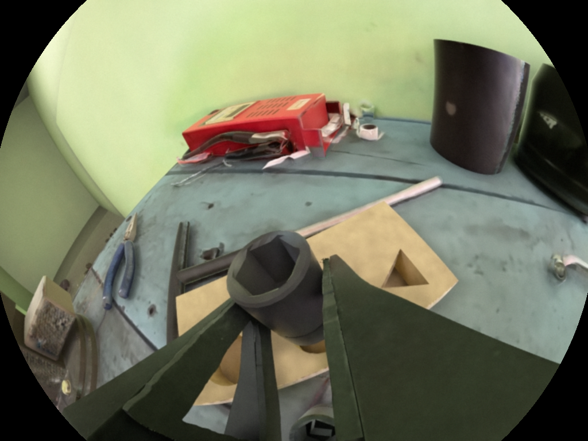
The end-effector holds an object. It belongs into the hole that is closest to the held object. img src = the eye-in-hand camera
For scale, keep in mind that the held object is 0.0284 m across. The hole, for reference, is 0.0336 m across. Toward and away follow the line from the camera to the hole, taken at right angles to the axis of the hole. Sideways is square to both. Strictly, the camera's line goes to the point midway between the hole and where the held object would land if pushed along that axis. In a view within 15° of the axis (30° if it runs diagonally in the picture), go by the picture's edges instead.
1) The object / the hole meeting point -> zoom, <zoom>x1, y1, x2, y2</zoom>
<zoom>240, 230, 400, 390</zoom>
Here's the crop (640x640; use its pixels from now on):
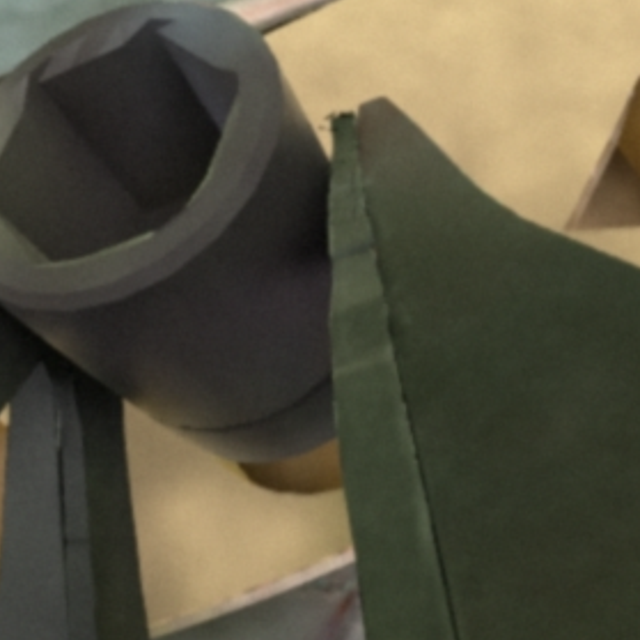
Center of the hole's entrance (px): [306, 369]
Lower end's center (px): [271, 339]
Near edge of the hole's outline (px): [373, 475]
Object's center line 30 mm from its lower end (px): [144, 191]
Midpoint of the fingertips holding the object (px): [210, 216]
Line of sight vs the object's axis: 31 deg
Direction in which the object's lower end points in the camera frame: [0.39, 0.72, 0.58]
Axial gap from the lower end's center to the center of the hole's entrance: 22 mm
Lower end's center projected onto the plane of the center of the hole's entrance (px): [300, 383]
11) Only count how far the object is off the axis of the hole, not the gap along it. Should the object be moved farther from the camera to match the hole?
Yes
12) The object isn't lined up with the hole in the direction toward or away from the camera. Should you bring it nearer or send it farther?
Farther
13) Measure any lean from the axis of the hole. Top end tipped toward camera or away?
away
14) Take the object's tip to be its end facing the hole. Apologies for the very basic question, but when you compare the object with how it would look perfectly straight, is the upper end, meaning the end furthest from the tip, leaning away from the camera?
Yes
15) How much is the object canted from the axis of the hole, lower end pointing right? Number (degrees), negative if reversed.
+5
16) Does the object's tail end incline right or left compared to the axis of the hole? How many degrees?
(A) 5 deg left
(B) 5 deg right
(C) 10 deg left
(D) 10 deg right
A
